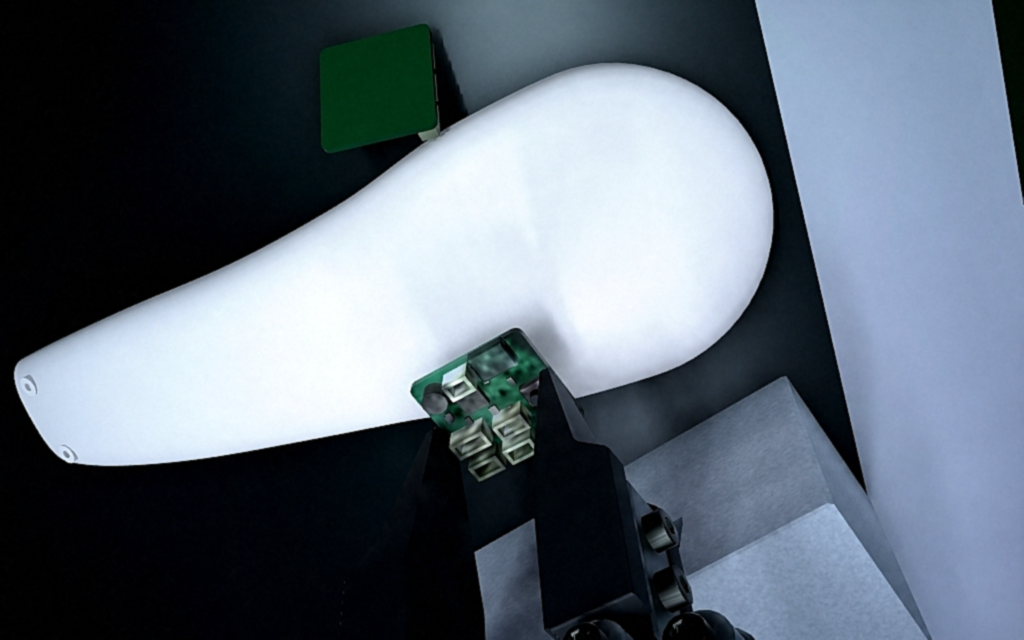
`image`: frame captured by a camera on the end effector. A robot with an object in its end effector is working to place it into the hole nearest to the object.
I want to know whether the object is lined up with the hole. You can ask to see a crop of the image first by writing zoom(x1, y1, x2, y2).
zoom(300, 200, 740, 640)
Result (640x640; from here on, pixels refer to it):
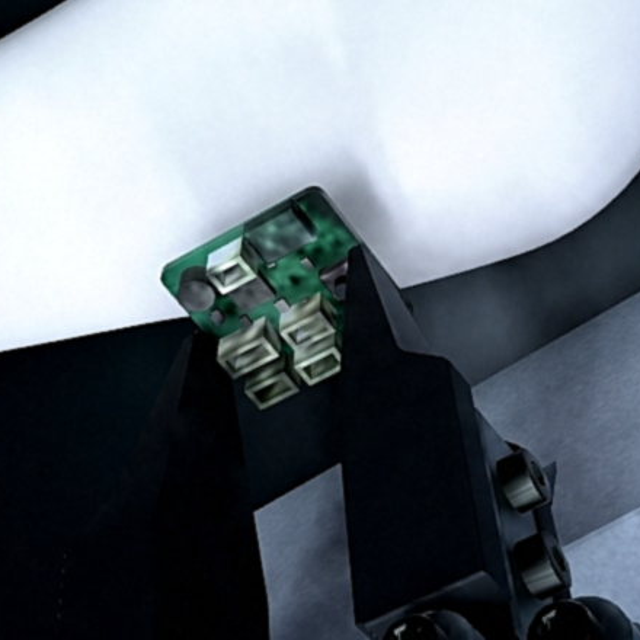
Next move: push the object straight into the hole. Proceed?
Not yet. Swing the object's tail end 12° away from the viewer, pivoting on its leading end. Twist it 3° anticlockwise, as seen from its tail end. Then guide it straight in.
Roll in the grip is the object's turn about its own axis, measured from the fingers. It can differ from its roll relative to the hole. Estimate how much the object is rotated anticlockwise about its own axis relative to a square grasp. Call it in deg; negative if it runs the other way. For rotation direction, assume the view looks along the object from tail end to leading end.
-2
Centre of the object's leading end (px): (337, 365)
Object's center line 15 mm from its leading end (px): (271, 284)
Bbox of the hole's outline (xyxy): [378, 462, 556, 594]
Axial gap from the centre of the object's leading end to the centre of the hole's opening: 29 mm
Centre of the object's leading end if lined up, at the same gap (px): (338, 365)
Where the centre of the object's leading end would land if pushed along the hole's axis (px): (464, 530)
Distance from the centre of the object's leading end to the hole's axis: 0 mm
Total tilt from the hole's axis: 13°
